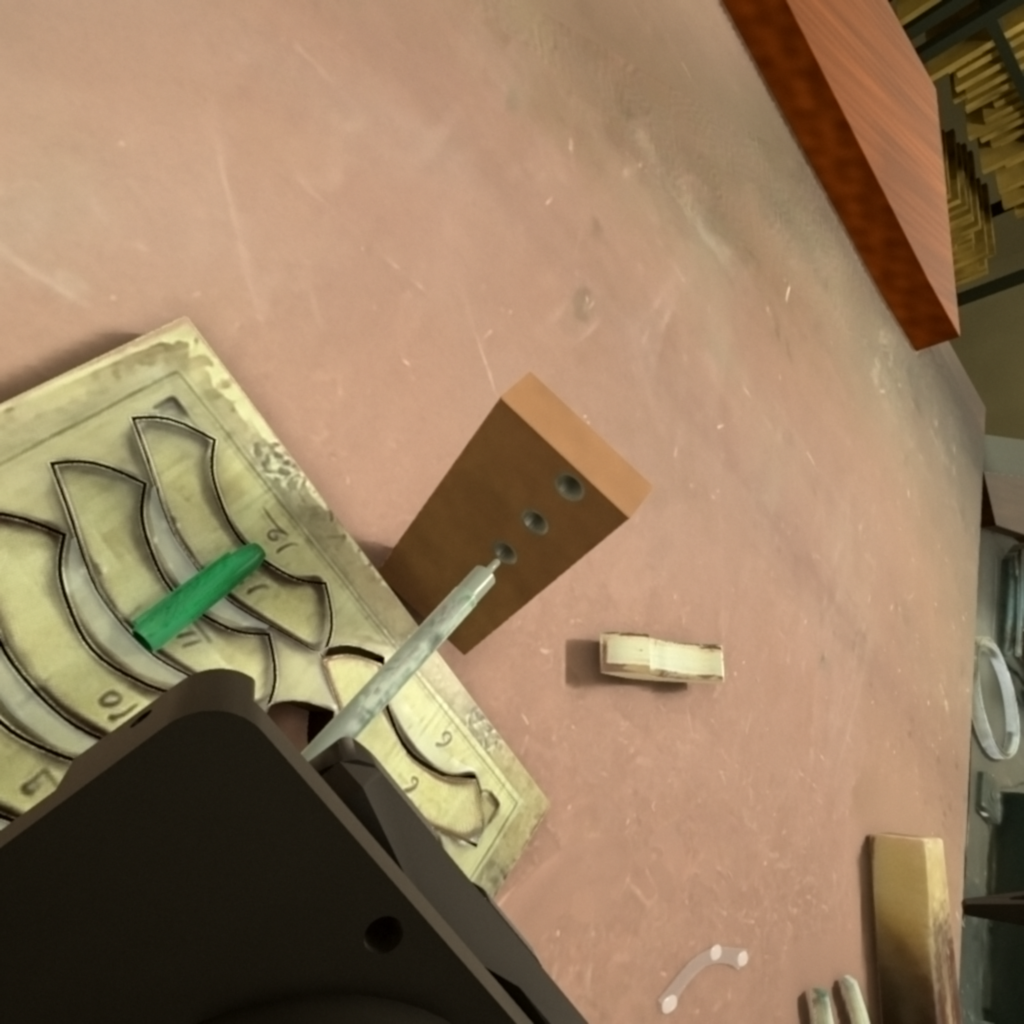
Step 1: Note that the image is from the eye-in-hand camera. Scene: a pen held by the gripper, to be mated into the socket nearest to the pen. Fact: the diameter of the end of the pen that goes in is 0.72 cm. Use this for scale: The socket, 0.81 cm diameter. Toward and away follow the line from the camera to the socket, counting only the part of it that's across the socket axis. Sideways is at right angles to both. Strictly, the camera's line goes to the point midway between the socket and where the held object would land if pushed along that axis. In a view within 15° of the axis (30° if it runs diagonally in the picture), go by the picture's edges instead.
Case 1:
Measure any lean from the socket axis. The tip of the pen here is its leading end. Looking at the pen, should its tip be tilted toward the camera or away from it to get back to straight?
away

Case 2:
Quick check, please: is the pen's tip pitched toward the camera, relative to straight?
Yes

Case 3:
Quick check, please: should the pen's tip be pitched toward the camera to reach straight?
No
